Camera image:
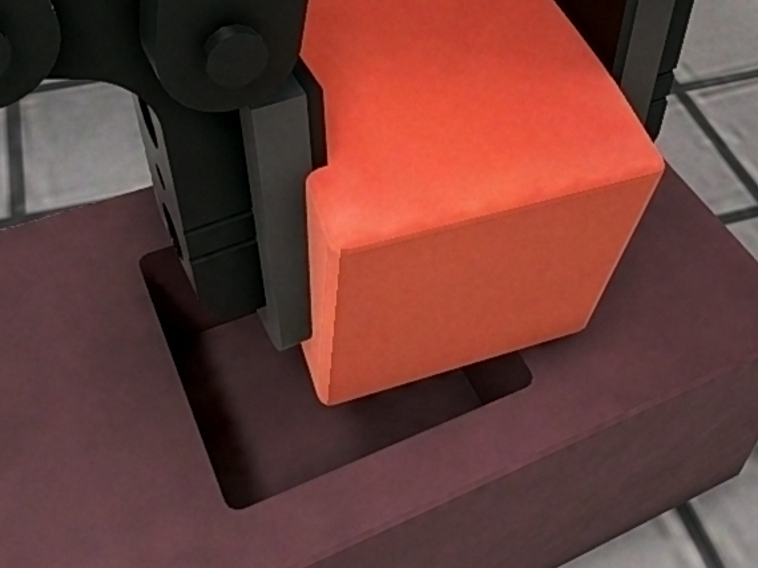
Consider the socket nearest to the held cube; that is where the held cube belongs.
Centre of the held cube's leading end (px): [411, 251]
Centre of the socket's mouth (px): [328, 317]
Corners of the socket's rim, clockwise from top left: [135, 256], [401, 171], [538, 382], [229, 515]
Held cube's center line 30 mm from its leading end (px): [440, 101]
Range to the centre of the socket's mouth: 12.8 cm
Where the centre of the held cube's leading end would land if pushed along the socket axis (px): [410, 268]
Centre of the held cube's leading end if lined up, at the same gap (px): [327, 299]
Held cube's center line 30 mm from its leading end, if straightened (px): [420, 76]

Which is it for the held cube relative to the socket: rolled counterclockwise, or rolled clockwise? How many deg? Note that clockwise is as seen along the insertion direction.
Clockwise, 5°

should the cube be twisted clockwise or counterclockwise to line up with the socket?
counterclockwise

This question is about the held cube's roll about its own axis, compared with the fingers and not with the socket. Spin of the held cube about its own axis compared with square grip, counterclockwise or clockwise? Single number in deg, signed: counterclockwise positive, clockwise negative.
-7

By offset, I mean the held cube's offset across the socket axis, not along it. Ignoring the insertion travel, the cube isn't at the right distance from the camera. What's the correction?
Bring it closer to the camera.

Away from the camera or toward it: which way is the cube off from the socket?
away

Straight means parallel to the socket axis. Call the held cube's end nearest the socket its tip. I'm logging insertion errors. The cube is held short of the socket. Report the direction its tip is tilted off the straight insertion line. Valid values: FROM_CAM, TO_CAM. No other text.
FROM_CAM

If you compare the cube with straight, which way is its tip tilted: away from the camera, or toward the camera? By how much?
Away from the camera, 7 degrees

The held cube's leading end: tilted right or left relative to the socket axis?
Left

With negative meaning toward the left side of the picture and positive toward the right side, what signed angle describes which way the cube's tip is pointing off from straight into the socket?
-4°

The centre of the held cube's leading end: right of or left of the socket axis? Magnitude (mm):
Right, 10.7 mm

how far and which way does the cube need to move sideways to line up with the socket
10.7 mm left
